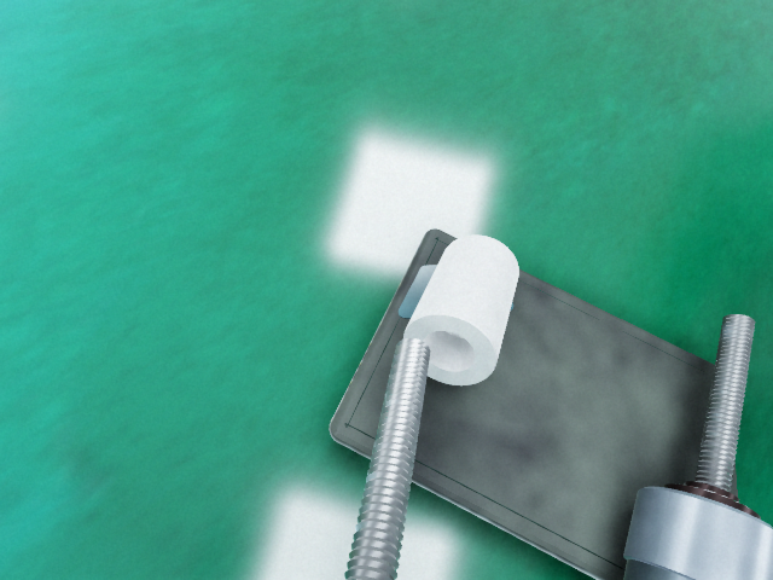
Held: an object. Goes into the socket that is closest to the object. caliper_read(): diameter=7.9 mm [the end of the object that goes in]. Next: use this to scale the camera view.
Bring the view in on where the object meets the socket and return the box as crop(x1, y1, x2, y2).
crop(320, 240, 550, 470)
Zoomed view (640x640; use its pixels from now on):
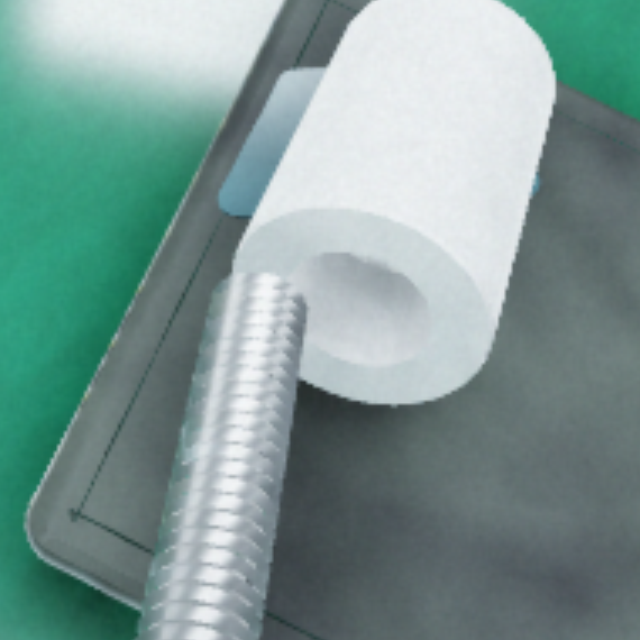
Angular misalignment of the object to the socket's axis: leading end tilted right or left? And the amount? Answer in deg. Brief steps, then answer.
Leading end at [259, 307]
20 mm back along its center line: [220, 515]
If it were straight, that would be at [171, 499]
The difference has a component of 51.2 px right
At about 14.34 px/mm, that's 51.2 / 14.34 = 3.6 mm
Its tail end leans asin(3.6 / 20) = 10° that way, so its leading end points left
So: Left, 10°
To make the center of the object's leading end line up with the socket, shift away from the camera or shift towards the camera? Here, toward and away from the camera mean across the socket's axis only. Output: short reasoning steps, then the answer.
Leading end at [259, 307], socket at [356, 310]
Gap along the axis ≈ 8.7 mm
Pushed straight in, it lands at [290, 239]
Its miss has a component of 39.5 px towards the camera
Scale that way ≈ 8.08 px/mm
Offset = 39.5 / 8.08 = 4.9 mm
So: Away
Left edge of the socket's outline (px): [285, 280]
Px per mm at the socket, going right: 11.5
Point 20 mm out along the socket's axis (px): [291, 486]
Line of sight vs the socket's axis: 46°
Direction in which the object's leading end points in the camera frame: [0.18, -0.63, 0.75]
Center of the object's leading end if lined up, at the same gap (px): [330, 381]
